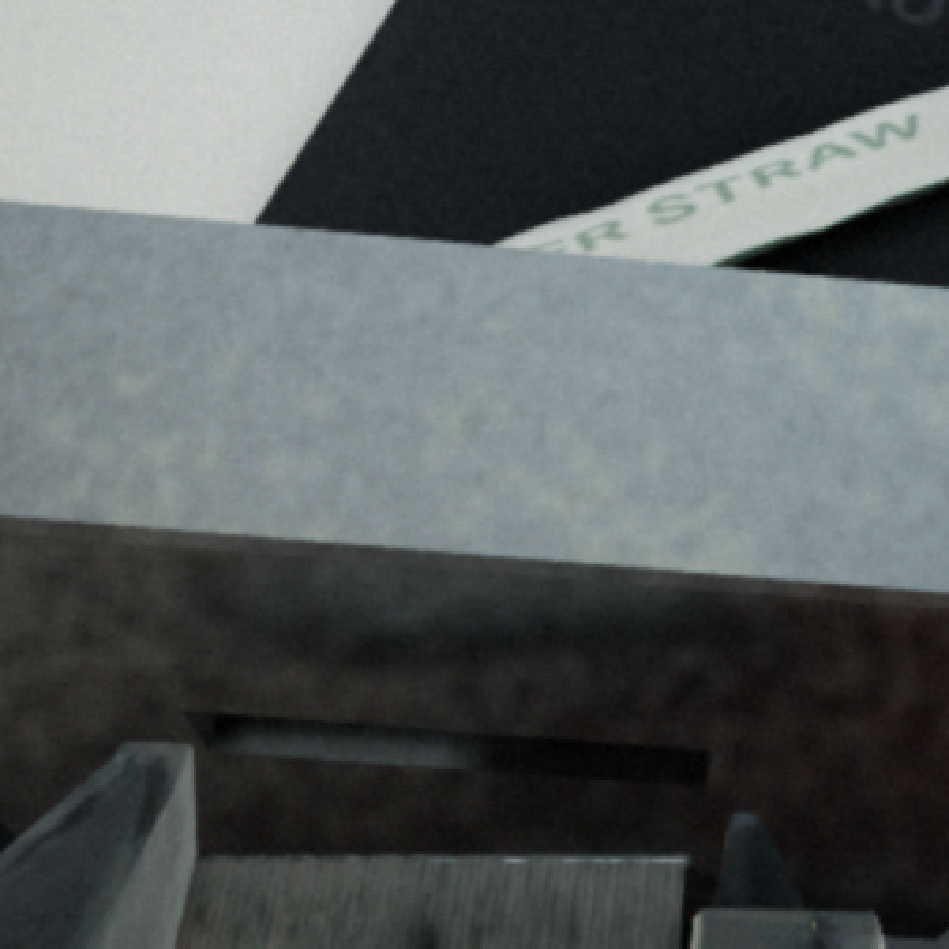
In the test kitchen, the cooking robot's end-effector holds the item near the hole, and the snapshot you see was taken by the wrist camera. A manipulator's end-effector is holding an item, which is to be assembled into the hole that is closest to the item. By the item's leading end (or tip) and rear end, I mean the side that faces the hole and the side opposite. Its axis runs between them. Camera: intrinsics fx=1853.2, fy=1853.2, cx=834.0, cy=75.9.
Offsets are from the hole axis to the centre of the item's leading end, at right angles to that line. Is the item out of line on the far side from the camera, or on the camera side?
On the camera side, 20.4 mm.
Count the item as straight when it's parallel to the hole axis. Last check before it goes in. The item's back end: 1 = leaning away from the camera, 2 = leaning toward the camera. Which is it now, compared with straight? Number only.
2
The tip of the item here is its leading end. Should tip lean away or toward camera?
toward
